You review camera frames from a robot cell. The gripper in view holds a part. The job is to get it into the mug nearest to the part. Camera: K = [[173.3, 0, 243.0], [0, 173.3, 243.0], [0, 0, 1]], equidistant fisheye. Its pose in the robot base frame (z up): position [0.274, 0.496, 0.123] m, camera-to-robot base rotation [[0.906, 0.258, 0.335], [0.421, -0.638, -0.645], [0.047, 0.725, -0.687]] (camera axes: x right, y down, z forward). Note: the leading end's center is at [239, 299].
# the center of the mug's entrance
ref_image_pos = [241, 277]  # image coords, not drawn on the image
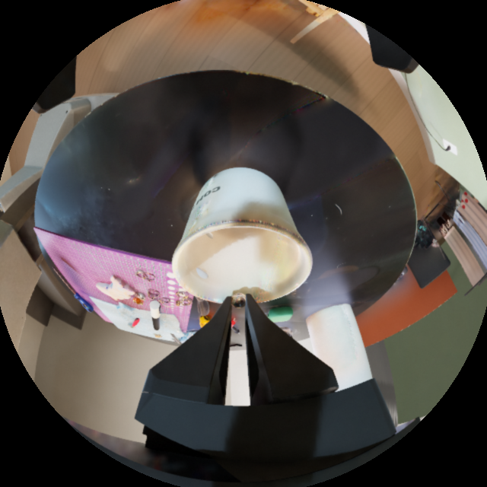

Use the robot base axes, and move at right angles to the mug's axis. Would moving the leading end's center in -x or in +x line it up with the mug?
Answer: -x

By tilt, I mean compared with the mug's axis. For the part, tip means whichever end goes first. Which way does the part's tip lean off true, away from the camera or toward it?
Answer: Away

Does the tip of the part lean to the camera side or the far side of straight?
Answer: It leans to the far side, by 23°.

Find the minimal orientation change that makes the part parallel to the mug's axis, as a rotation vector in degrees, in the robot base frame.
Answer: [21, 9, 0]

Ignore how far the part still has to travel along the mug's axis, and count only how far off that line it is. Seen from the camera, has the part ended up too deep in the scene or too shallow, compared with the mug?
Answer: Too deep

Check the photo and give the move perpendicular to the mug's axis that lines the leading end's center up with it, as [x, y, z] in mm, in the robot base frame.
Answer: [-8.2, 21.5, 0.0]

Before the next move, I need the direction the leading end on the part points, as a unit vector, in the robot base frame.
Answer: [0.16, -0.35, -0.92]

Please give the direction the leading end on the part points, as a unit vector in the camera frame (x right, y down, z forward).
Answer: [-0.05, -0.40, 0.91]

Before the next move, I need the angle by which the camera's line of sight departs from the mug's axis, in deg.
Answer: 58

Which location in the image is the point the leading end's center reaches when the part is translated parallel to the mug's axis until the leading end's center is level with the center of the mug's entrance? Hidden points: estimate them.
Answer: [238, 295]
